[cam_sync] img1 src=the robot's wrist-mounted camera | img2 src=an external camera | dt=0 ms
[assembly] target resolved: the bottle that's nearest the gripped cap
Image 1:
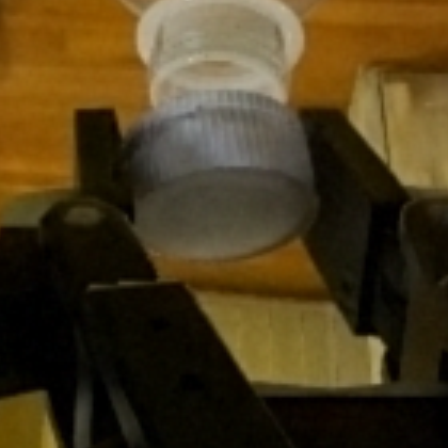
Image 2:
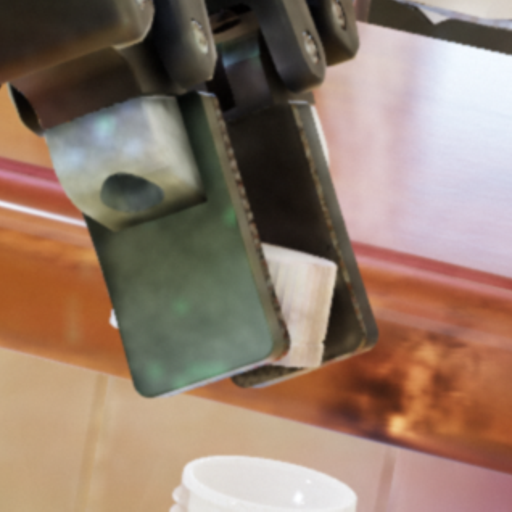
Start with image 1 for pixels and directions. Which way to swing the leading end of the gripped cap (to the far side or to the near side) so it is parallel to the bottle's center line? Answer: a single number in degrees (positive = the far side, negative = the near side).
-1
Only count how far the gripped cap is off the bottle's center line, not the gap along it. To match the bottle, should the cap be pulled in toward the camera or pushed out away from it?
Pushed out
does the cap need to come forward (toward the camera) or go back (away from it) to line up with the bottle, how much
back, 11.3 mm
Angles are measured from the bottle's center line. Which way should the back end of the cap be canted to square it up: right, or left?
It should be canted left.
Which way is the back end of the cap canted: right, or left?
It's canted right.
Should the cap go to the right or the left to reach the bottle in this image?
The right
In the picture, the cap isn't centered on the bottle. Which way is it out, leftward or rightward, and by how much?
Leftward, 1.0 mm
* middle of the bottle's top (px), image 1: (217, 99)
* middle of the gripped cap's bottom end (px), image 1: (210, 144)
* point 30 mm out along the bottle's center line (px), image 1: (213, 241)
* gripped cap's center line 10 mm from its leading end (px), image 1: (218, 194)
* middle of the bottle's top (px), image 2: (270, 483)
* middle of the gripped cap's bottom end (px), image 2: (214, 344)
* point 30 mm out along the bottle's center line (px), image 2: (307, 280)
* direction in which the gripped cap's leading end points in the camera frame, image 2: [-0.20, 0.98, 0.06]
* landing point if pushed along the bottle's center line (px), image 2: (193, 466)
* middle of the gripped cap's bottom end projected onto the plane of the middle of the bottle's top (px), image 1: (212, 60)
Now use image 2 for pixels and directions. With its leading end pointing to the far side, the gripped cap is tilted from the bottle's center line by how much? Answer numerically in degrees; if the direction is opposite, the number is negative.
-9
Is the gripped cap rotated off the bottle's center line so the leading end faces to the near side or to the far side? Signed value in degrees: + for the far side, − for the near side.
-9
